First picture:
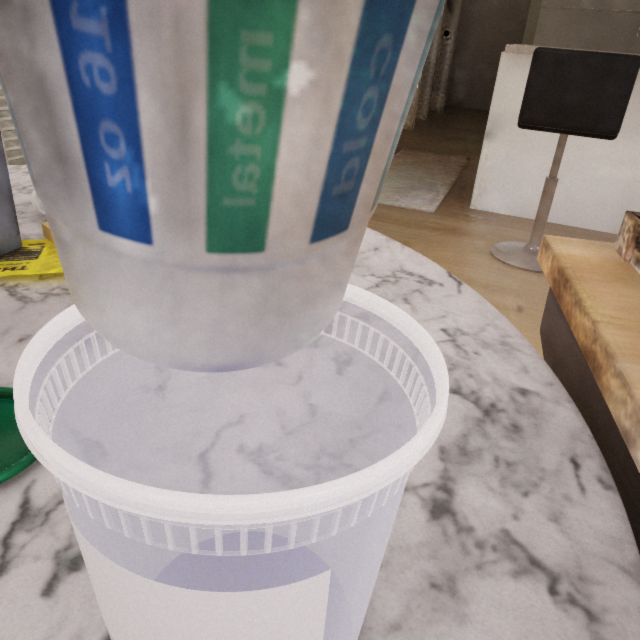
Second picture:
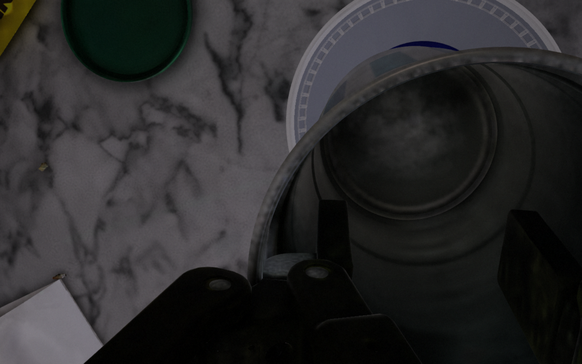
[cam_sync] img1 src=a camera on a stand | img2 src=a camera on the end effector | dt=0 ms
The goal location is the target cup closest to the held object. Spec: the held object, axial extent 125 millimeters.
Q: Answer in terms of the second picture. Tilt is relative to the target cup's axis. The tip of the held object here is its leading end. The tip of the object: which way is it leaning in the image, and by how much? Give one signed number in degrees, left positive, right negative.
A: 7°
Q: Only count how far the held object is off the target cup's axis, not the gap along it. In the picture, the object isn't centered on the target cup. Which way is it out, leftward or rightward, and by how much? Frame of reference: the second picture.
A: Leftward, 7 mm
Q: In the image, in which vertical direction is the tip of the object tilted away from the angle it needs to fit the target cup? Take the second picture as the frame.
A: Up
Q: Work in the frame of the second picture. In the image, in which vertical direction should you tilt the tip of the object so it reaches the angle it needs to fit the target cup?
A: Down
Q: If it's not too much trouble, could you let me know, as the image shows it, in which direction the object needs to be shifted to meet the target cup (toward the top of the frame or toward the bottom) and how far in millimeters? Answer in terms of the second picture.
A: Toward the top of the frame, 4 mm
